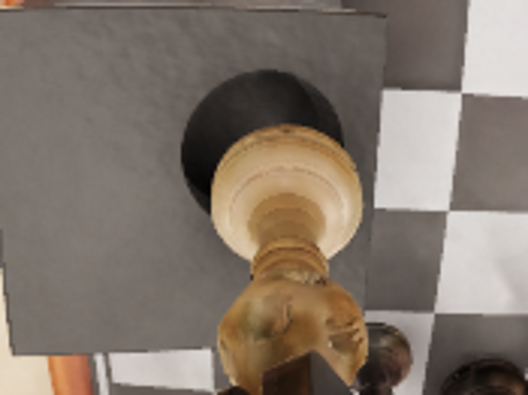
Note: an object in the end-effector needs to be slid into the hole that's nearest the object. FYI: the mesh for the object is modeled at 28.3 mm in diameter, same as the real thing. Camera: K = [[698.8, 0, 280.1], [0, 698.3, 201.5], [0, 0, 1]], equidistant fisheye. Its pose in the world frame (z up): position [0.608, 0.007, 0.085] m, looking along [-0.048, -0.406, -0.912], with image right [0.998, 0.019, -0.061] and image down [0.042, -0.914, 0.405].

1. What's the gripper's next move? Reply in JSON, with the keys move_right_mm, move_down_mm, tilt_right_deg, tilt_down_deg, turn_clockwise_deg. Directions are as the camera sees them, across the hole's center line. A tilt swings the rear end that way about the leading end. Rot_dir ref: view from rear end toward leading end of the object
{"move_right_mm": -2.4, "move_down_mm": -5.2, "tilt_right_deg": 13, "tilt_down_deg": -14, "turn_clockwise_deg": 0}
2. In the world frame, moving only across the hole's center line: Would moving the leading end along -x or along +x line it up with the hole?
-x
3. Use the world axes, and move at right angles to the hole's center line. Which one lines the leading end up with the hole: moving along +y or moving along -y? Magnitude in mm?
5.2 mm +y
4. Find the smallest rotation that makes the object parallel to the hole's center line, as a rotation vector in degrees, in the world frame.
[-14, 13, 3]
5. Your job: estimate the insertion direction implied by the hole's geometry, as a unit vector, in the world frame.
[-0.29, -0.12, -0.95]
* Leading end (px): (286, 189)
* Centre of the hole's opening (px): (264, 153)
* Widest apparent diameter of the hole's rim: 166 px
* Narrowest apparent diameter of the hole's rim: 157 px
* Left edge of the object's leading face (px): (213, 185)
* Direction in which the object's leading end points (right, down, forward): [0.00, -0.52, 0.86]
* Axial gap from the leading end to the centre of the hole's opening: 9.1 mm
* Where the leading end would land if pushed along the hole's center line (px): (275, 177)
